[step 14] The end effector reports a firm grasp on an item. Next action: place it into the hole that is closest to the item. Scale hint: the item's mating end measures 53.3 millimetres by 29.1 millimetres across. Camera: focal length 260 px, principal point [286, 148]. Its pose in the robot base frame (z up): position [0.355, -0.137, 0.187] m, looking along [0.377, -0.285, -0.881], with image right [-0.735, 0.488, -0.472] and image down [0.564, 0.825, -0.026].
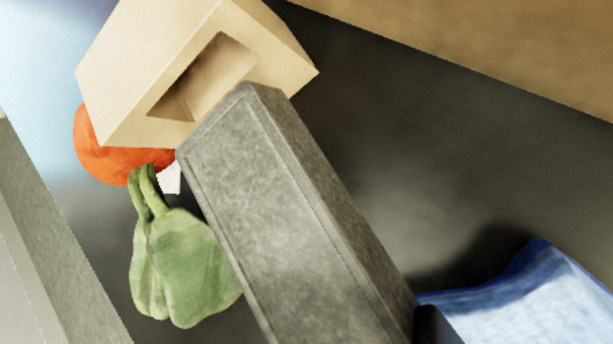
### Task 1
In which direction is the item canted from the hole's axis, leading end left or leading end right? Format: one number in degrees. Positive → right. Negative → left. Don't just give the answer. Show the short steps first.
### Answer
Leading end at [227, 118]
50 mm back along its center line: [281, 213]
If it were straight, that would be at [278, 214]
The difference has a component of 3.4 px right
At about 2.4 px/mm, that's 3.4 / 2.4 = 1.4 mm
Its tail end leans asin(1.4 / 50) = 2° that way, so its leading end points left
=> -2

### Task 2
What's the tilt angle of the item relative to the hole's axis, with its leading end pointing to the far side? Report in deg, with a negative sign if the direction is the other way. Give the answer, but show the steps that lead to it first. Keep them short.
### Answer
If it were straight, the item would be seen about 62° from end-on
It's seen about 66° from end-on
Its tail end leans 66 - 62 = 4° to the far side, so its leading end points to the near side
=> -4

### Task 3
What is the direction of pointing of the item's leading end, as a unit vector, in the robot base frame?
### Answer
[-0.01, -1.00, 0.08]

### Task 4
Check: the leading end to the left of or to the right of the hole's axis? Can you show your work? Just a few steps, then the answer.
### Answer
Leading end at [227, 118], hole at [205, 85]
Gap along the axis ≈ 20.6 mm
Pushed straight in, it lands at [209, 85]
Its miss has a component of 3.6 px right
Scale that way ≈ 2.08 px/mm
Offset = 3.6 / 2.08 = 1.7 mm
=> right

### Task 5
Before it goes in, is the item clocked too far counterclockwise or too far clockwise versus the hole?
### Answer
counterclockwise

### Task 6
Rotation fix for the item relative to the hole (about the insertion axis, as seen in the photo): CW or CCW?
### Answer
CW

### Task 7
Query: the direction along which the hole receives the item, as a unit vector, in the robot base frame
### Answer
[0.00, -1.00, 0.00]

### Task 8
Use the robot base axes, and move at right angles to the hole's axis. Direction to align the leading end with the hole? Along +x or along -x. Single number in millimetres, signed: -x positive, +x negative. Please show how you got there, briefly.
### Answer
Move right ≈ -1.7 mm, along [-0.85, 0.00, -0.53]
Move to the far side ≈ -1.5 mm, along [0.53, 0.00, -0.85]
x: -1.7 × -0.85 + -1.5 × 0.53 = 0.6 mm
=> -0.6
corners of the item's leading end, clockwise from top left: [244, 76], [281, 87], [215, 147], [172, 151]
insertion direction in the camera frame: [-0.49, -0.83, 0.29]
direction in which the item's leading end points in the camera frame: [-0.51, -0.83, 0.21]
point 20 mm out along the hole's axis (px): [222, 118]
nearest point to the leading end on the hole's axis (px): [223, 119]
